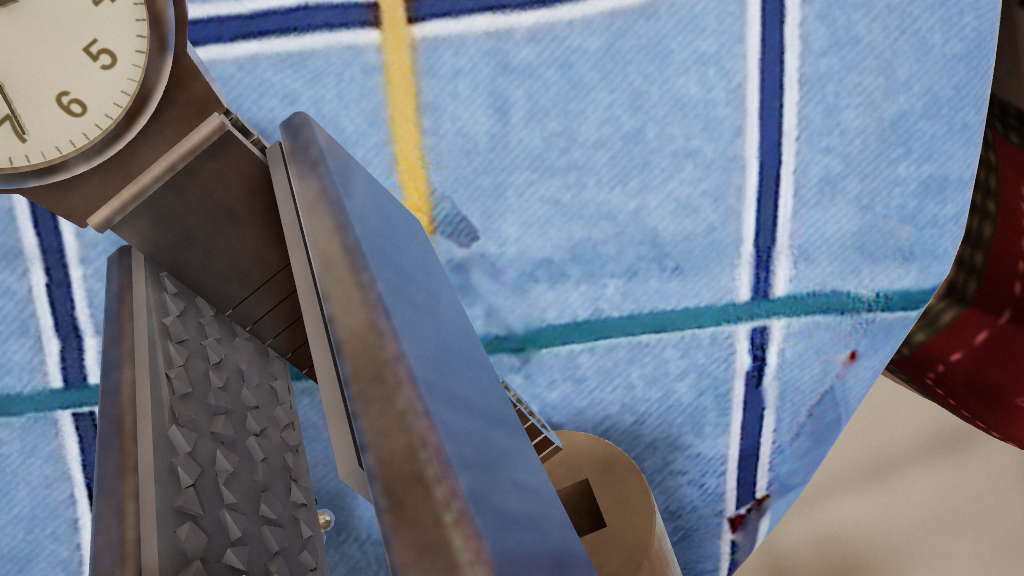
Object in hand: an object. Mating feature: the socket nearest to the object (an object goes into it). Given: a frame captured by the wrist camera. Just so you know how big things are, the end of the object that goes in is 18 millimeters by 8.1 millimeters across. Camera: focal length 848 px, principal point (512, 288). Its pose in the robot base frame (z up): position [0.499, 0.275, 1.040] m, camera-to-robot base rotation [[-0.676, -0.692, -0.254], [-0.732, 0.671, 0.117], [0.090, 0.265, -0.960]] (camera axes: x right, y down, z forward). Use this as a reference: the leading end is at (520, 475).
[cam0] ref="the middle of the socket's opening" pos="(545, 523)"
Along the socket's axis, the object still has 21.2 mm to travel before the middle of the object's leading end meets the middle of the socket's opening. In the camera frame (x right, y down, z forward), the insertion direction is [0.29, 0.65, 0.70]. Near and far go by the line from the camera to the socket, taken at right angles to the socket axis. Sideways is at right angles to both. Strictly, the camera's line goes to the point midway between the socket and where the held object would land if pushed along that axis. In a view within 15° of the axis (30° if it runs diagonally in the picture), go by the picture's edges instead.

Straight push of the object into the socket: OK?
No. Tilt the object's tail end 13° right and 9° towards the camera, pivoting on its leading end. Turn it 7° clockwise, as seen from its tail end. Shift the object 2 mm away from the camera. Then push it straight in.
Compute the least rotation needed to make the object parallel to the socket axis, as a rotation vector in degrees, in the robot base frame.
[4, -9, -13]
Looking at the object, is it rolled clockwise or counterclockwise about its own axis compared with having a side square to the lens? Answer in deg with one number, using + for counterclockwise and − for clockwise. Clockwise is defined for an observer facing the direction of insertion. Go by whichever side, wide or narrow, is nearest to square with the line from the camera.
-17
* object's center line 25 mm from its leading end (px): (433, 396)
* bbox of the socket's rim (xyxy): [487, 477, 607, 570]
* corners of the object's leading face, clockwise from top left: (475, 496), (557, 434), (566, 452), (482, 515)
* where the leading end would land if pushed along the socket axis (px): (552, 531)
